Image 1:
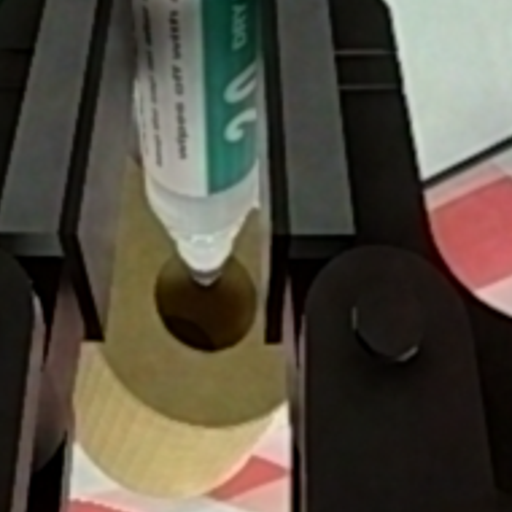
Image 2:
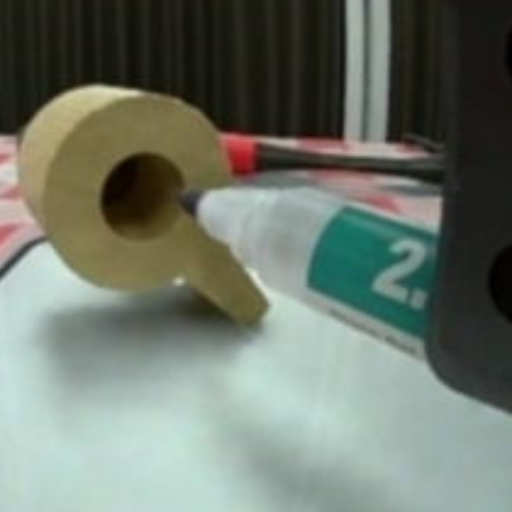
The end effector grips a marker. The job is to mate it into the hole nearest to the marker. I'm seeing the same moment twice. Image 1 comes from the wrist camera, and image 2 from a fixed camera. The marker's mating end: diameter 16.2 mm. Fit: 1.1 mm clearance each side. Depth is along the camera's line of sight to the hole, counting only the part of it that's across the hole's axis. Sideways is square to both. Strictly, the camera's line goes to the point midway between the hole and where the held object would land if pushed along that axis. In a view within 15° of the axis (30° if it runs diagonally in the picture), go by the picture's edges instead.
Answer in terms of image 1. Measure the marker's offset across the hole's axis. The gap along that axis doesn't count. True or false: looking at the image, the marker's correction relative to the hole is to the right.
True
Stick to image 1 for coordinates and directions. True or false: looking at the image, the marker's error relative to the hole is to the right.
False
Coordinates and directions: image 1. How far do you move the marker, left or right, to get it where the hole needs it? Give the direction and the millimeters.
1.2 mm right
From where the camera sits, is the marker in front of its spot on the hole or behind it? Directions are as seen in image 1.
in front
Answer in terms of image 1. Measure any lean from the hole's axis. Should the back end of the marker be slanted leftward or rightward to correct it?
It should be slanted rightward.
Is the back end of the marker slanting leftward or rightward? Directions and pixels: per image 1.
It slants leftward.
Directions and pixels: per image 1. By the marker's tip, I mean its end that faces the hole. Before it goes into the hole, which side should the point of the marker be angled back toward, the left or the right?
It should be angled back toward the left.
